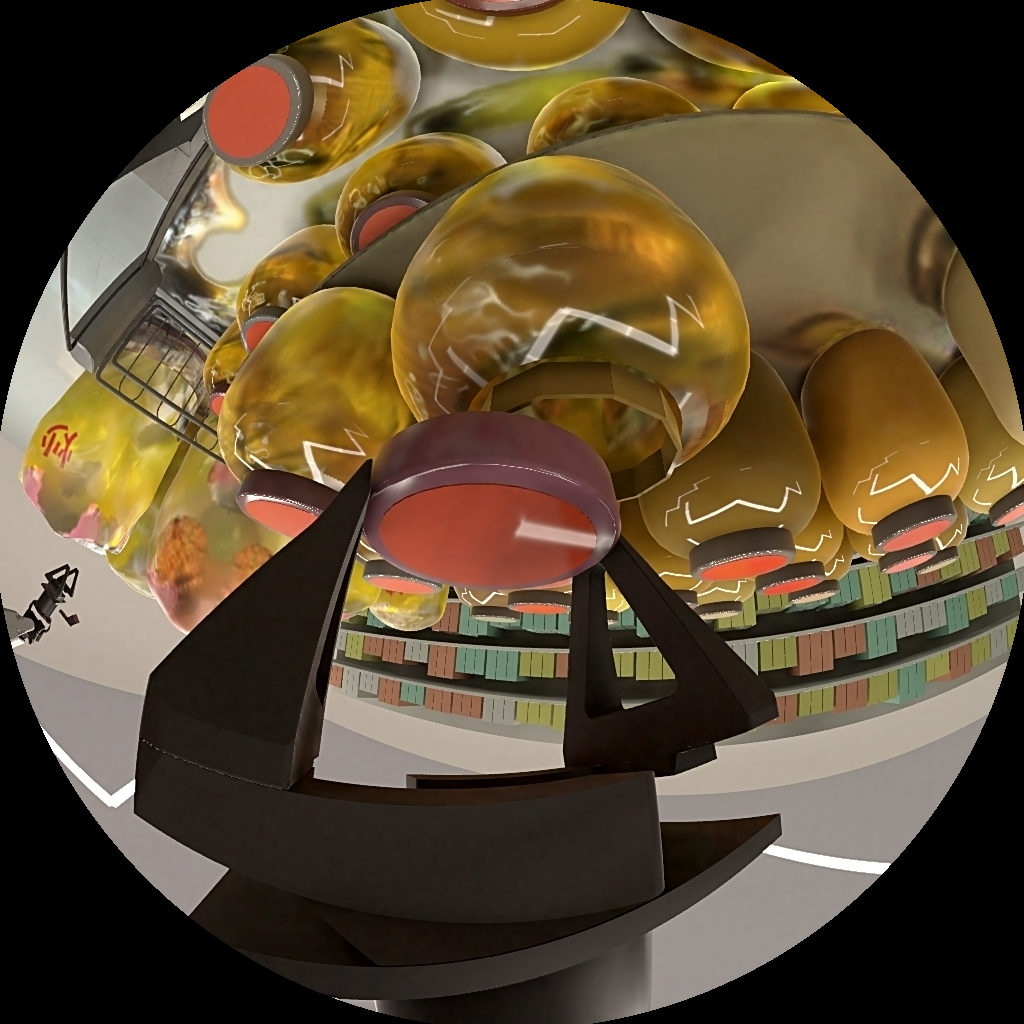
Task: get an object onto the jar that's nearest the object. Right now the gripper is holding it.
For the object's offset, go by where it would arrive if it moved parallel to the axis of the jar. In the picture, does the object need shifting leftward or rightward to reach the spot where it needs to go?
It needs shifting rightward.
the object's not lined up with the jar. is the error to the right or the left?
to the left
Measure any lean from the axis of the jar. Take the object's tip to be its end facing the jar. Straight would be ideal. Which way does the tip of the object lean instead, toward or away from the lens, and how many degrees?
Away from the lens, 8°
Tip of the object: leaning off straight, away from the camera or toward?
Away
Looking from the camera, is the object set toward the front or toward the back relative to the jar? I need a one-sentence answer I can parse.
It is set toward the back.
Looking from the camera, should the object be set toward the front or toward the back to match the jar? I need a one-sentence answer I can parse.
It should be set toward the front.
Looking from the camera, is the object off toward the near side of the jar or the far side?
Far side
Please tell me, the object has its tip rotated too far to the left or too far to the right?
Too far to the left.
